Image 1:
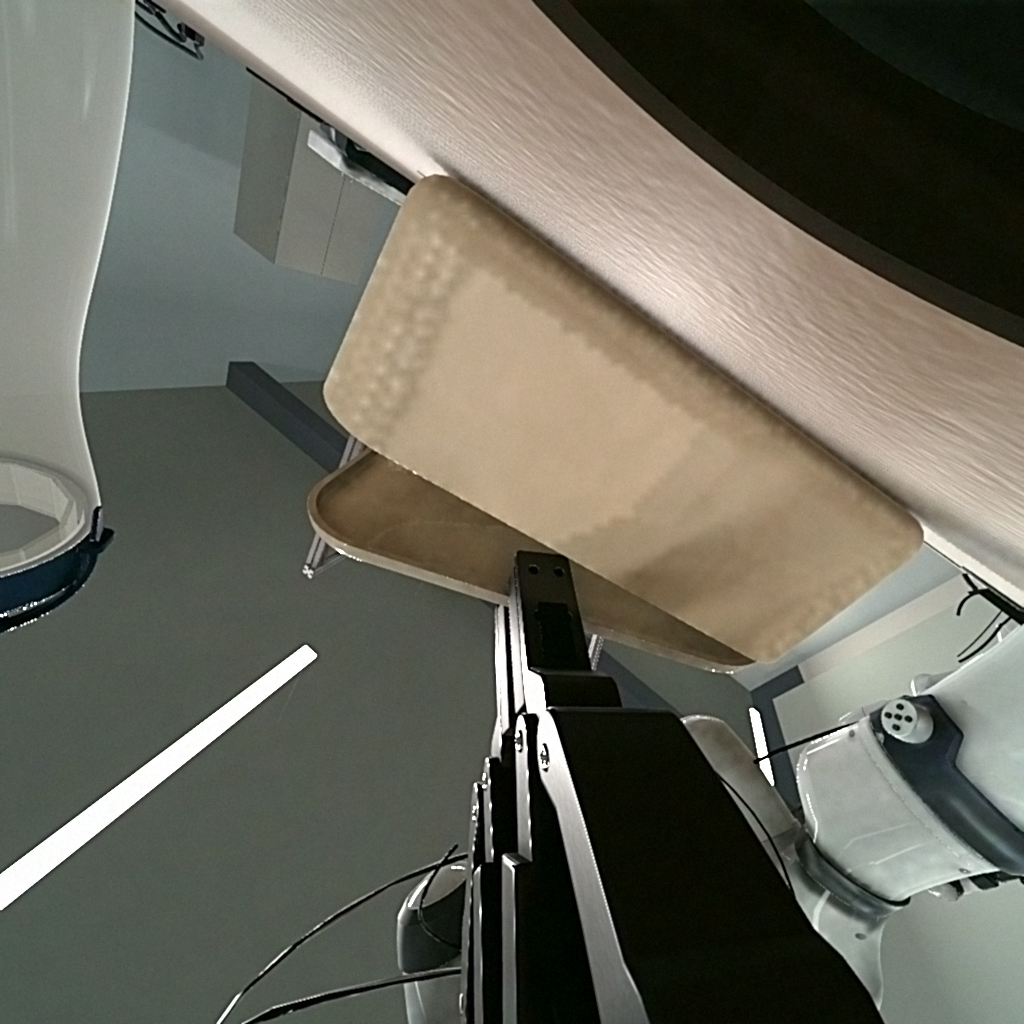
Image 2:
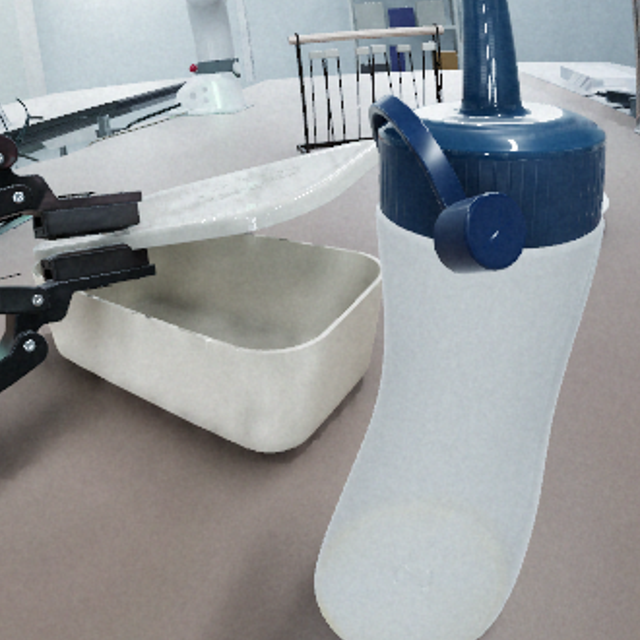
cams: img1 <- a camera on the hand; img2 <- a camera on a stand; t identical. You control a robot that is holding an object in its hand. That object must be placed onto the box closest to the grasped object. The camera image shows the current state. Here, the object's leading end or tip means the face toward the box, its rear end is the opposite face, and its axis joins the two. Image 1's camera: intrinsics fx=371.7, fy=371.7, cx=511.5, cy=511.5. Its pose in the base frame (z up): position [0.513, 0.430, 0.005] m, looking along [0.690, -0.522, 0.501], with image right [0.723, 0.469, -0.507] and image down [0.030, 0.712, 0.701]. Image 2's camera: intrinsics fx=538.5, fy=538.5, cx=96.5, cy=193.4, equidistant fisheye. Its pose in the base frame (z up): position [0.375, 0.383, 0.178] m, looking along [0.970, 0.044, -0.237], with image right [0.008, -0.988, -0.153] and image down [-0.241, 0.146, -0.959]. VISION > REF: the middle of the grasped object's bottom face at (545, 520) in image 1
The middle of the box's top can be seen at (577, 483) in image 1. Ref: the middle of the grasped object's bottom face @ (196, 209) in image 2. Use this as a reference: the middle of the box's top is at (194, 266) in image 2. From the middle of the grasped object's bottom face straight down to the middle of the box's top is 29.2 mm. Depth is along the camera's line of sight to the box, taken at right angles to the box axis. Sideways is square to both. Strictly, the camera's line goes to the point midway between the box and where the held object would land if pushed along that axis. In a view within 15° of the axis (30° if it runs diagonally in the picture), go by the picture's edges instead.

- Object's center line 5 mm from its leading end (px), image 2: (193, 201)
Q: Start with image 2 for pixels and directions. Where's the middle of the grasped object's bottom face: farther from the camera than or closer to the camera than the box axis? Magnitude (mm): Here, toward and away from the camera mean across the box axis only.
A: 8.6 mm farther
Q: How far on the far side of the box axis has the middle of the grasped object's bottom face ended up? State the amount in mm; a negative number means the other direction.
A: 8.6
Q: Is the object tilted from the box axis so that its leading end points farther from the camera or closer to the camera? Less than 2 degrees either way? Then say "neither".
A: Closer
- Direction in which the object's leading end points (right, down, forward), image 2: [0.34, 0.94, 0.06]
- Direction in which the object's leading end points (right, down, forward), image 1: [0.28, -0.82, -0.50]
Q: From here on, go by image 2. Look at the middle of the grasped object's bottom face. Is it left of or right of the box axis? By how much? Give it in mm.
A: 4.6 mm right
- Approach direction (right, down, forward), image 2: [0.15, 0.96, 0.24]
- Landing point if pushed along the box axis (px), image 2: (201, 259)
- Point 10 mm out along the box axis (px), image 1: (564, 499)
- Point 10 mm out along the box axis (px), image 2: (192, 249)
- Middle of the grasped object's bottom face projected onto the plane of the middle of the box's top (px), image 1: (580, 476)
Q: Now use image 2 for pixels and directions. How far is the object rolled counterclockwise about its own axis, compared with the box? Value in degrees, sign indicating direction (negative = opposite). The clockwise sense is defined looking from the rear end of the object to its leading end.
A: 3
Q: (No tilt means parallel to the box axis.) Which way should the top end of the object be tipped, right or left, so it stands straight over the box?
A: It should be tipped right.
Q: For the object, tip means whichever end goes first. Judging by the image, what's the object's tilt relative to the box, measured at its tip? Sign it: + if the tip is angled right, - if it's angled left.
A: 12°
